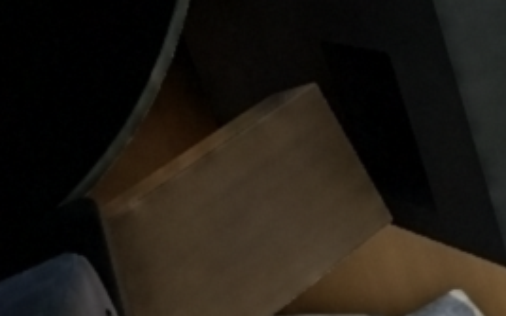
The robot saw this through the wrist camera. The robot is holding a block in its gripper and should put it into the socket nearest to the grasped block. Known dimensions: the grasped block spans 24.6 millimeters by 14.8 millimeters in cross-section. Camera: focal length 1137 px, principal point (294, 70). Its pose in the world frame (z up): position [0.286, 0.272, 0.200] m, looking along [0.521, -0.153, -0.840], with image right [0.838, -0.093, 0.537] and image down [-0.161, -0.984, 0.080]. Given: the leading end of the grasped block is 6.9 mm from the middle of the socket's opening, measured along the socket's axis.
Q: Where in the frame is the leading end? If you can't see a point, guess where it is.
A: (332, 154)
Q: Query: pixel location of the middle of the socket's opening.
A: (377, 125)
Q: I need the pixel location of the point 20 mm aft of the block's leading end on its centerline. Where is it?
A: (234, 225)
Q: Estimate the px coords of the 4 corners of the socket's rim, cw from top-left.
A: (318, 40), (388, 52), (438, 212), (368, 188)
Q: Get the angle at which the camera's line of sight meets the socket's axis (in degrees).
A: 61
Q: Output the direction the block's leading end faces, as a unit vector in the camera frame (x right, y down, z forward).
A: [0.74, -0.48, 0.47]
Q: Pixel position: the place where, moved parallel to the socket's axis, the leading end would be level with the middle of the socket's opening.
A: (365, 134)
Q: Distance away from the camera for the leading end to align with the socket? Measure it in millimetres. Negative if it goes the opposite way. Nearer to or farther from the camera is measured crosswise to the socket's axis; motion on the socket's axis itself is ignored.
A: -4.9
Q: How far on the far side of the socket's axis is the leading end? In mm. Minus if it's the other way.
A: +4.9
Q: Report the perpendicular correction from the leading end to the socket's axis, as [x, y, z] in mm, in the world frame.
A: [-0.6, 2.1, 4.4]
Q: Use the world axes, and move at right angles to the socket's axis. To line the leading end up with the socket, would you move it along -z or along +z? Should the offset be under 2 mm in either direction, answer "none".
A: +z
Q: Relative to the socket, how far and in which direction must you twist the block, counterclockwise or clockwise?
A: Twist it 16° clockwise.
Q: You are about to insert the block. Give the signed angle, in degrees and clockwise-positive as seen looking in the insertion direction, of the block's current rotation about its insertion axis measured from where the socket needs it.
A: -16°
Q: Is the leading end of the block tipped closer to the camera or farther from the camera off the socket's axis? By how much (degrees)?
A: 1° farther
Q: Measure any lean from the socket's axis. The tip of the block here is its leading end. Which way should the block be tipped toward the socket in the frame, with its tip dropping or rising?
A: dropping
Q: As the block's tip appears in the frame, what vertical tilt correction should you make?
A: Tip tilted down
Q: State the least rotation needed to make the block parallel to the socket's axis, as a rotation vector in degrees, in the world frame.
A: [1, -2, -3]
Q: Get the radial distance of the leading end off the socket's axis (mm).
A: 4.9
